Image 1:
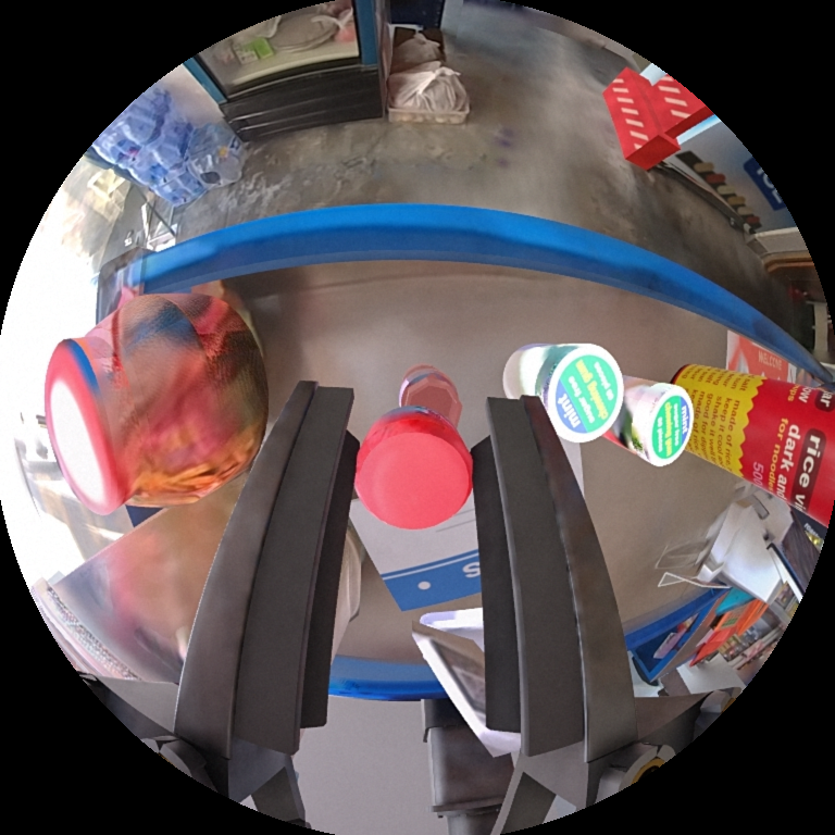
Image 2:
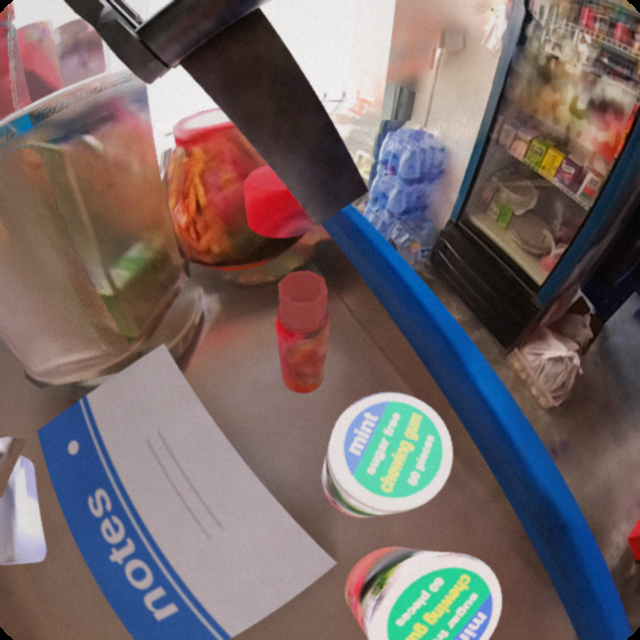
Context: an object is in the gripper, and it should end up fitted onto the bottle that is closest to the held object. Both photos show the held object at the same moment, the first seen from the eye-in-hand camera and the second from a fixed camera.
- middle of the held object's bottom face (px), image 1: (413, 454)
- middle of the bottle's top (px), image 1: (433, 411)
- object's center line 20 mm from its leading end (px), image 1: (414, 486)
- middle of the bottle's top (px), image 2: (302, 287)
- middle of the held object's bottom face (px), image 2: (283, 218)
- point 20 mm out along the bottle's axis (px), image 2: (302, 253)
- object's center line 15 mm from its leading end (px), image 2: (281, 185)
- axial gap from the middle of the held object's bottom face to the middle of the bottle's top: 34 mm
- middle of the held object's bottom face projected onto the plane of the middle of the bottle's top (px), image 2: (285, 278)
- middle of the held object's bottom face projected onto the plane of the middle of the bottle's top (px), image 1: (411, 424)
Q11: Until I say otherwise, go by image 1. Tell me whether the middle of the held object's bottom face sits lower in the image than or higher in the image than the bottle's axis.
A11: lower
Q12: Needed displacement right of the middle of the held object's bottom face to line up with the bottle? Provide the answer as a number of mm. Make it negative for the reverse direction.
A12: +9
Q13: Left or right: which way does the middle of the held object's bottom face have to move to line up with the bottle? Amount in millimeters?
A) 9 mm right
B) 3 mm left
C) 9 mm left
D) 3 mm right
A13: A
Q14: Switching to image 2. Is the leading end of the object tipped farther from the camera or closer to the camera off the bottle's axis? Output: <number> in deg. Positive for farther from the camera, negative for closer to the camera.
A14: 0
